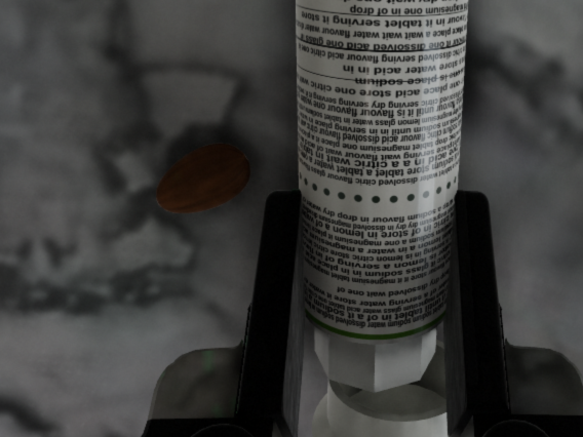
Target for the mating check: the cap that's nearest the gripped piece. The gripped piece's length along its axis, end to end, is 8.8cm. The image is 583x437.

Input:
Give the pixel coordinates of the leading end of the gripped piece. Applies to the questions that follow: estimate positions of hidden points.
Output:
[375, 351]

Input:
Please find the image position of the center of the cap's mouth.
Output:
[400, 372]

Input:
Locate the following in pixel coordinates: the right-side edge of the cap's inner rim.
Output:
[463, 373]

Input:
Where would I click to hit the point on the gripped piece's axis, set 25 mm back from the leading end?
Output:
[377, 236]

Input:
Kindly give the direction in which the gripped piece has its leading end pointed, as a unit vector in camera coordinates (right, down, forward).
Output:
[-0.03, 0.96, 0.28]

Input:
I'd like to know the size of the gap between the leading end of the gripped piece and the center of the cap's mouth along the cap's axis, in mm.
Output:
4.7

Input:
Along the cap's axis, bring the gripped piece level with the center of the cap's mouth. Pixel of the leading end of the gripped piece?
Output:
[374, 372]

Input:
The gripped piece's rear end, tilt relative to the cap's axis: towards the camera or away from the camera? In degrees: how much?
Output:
3.2° towards

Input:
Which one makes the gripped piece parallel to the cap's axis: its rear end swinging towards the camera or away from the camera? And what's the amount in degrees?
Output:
3.2° away
